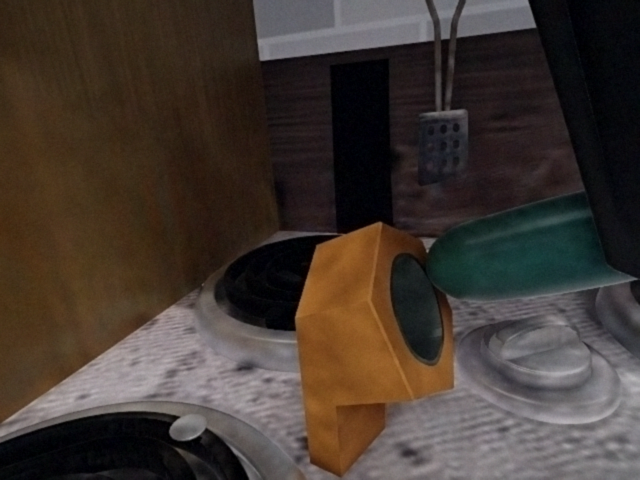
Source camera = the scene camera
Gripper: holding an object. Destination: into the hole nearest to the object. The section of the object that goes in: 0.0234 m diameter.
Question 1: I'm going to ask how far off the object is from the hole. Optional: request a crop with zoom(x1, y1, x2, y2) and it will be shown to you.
zoom(290, 130, 580, 420)
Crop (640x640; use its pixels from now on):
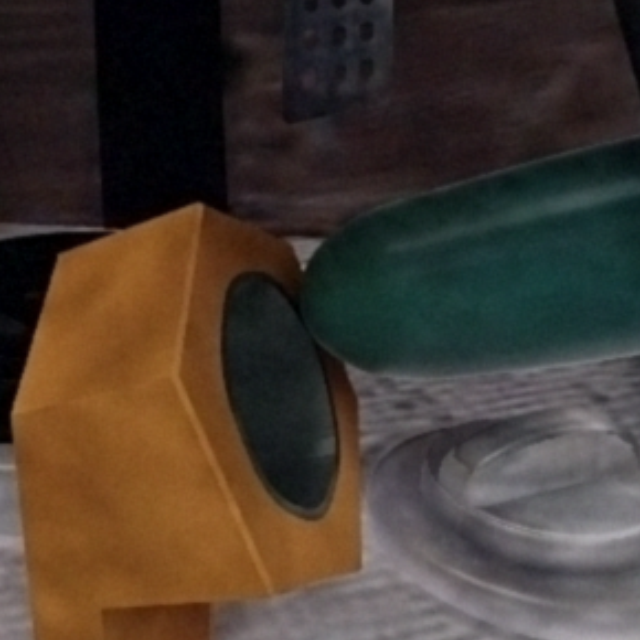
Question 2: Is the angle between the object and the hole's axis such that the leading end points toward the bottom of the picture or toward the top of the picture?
Up
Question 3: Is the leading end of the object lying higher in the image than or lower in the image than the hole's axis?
Higher
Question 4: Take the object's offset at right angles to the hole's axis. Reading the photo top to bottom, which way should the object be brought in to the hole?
Toward the bottom
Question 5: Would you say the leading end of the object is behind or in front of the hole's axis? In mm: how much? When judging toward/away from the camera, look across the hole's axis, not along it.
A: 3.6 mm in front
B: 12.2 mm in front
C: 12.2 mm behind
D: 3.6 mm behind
C
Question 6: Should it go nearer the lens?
Yes
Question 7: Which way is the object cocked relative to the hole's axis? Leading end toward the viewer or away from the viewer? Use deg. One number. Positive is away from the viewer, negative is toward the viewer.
-2
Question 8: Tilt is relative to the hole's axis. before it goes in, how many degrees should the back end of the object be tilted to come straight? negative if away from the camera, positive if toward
+2°
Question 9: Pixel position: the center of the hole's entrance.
(284, 390)
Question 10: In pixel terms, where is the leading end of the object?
(304, 311)
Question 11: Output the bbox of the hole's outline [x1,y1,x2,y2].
[227, 281, 335, 509]
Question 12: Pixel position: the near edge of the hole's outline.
(235, 407)
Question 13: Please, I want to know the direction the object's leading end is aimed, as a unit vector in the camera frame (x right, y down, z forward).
[-0.81, 0.25, 0.54]
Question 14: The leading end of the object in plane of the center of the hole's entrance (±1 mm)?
Yes
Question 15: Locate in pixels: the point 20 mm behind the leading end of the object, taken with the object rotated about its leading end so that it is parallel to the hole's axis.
(455, 270)
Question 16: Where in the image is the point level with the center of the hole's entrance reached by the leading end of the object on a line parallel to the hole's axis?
(299, 312)
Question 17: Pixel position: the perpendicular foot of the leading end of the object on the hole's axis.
(290, 389)
